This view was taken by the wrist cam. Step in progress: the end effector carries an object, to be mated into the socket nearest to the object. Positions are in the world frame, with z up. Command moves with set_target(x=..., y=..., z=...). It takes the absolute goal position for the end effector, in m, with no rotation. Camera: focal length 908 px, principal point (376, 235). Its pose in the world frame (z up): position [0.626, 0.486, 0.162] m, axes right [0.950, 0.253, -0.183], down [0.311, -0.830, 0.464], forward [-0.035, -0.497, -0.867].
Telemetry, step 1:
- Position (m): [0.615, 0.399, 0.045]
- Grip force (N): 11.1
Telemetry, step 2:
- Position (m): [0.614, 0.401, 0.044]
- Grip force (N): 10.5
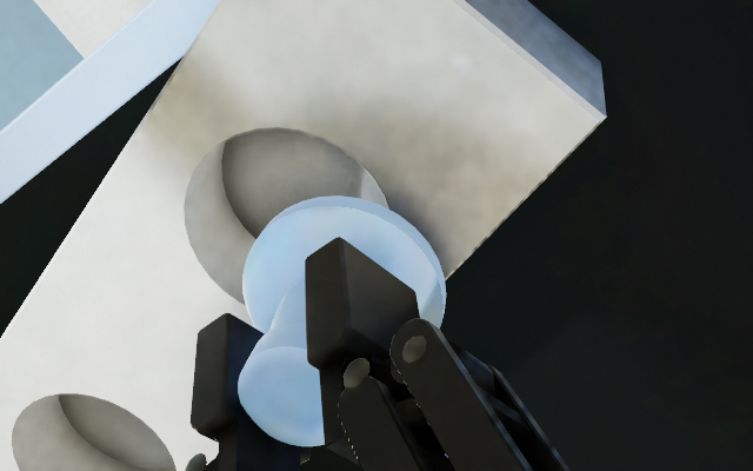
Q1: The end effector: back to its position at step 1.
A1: set_target(x=0.615, y=0.399, z=0.045)
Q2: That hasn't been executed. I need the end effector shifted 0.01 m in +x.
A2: set_target(x=0.624, y=0.401, z=0.044)
